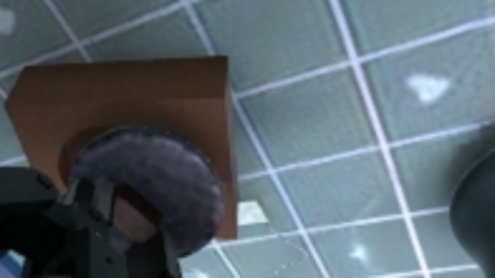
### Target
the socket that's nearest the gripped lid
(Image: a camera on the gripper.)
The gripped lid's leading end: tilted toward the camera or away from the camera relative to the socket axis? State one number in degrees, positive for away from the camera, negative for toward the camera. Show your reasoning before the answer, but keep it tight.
Leading end at (151, 181)
20 mm back along its center line: (139, 212)
If it were straight, that would be at (142, 221)
The difference has a component of 7.2 px toward the camera
At about 1.67 px/mm, that's 7.2 / 1.67 = 4.3 mm
Its back end leans asin(4.3 / 20) = 12° that way, so its leading end points away from the camera
Answer: 12
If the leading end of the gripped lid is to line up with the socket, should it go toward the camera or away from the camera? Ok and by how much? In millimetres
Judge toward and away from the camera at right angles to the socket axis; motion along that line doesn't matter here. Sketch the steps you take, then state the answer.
Leading end at (151, 181), socket at (123, 176)
Gap along the axis ≈ 15.4 mm
Pushed straight in, it lands at (156, 154)
Its miss has a component of 29.4 px toward the camera
Scale that way ≈ 1.58 px/mm
Offset = 29.4 / 1.58 = 18.6 mm
Answer: Away, 18.6 mm
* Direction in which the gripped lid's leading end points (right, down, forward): [0.25, -0.48, 0.84]
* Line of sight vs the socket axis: 49°
